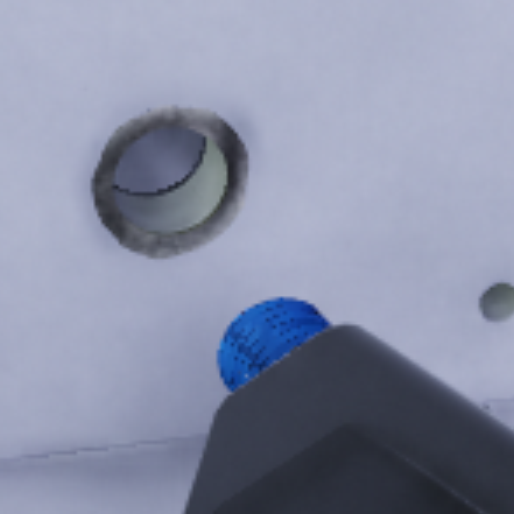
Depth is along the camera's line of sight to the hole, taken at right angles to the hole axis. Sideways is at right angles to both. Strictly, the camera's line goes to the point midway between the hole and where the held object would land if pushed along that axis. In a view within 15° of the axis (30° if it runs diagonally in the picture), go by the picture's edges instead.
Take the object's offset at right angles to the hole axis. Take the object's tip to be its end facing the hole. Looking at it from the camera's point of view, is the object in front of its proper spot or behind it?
behind
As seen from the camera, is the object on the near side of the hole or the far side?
far
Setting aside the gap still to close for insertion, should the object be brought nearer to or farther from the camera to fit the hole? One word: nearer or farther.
nearer
